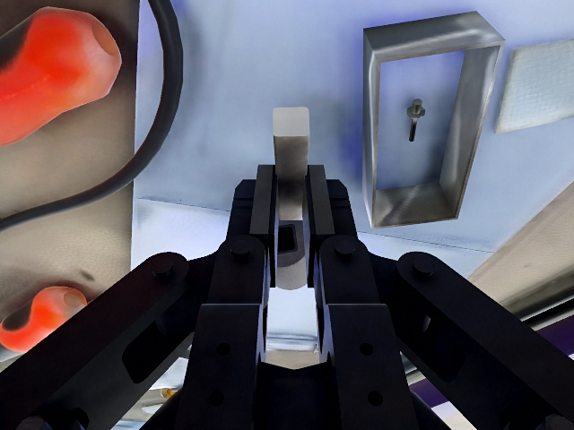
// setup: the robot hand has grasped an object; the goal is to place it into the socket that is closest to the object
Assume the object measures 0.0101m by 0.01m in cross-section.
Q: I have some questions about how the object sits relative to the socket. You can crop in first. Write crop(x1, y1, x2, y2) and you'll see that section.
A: crop(230, 140, 370, 280)
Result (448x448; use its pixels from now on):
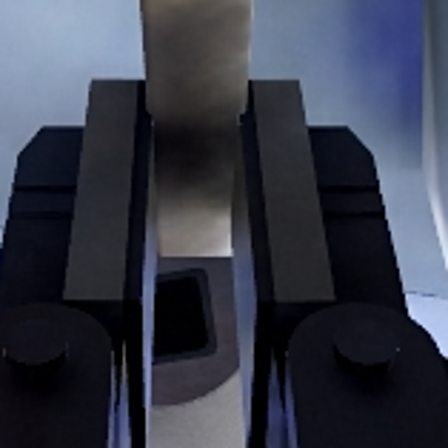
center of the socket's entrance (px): (164,317)
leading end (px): (196,220)
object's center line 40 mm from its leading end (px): (195,36)
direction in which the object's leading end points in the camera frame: [0.01, 0.43, 0.90]
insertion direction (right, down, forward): [0.13, 0.45, 0.89]
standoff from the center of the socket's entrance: 25 mm
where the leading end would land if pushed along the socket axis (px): (216,301)
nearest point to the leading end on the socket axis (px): (136,238)
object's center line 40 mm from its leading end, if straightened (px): (148,31)
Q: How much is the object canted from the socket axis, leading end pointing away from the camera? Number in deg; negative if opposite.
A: 3
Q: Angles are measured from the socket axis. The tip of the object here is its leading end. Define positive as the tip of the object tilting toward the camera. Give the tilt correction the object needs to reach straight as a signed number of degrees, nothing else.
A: 3
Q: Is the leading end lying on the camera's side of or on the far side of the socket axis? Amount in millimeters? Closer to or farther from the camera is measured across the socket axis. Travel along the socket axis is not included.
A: 0 mm
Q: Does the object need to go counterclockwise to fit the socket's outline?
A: Yes
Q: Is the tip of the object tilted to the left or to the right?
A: The tip is tilted to the left.
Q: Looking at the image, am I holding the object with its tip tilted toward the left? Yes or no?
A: Yes
